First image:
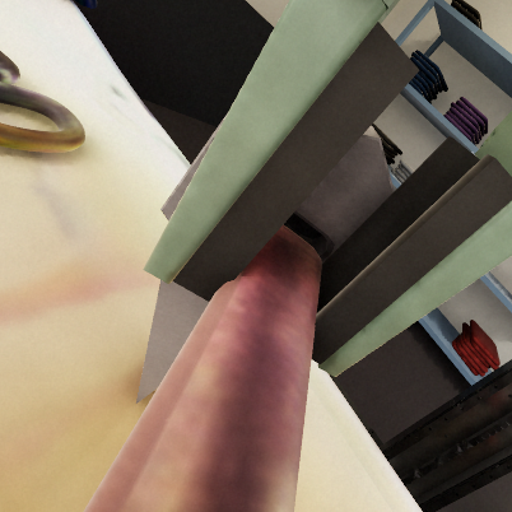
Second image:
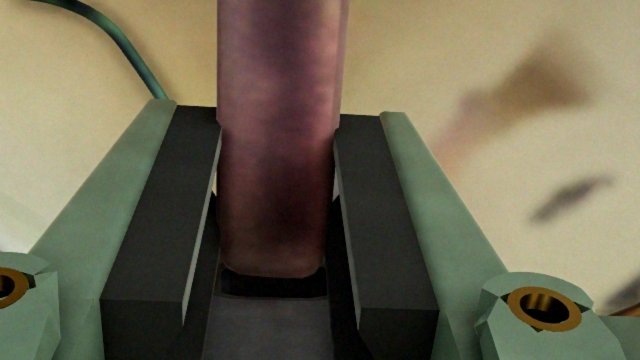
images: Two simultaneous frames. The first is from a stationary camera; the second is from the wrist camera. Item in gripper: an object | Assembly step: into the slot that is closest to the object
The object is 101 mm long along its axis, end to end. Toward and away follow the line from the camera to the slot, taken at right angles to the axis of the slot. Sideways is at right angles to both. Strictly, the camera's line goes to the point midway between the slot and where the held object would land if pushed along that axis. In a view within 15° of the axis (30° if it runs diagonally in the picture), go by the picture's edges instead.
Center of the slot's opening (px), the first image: (293, 233)
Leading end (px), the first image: (288, 241)
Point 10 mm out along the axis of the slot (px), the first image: (287, 253)
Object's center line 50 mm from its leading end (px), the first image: (220, 451)
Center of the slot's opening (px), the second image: (276, 280)
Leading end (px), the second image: (275, 270)
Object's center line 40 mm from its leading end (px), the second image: (283, 36)
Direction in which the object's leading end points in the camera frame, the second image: [-0.06, 0.90, 0.44]
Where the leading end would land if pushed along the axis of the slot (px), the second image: (275, 271)
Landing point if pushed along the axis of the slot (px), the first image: (288, 241)
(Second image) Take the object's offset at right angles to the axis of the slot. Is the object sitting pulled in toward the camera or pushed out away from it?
Pushed out away from the camera, 2.6 mm.
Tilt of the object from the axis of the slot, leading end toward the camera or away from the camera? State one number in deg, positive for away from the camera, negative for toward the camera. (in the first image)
0.0
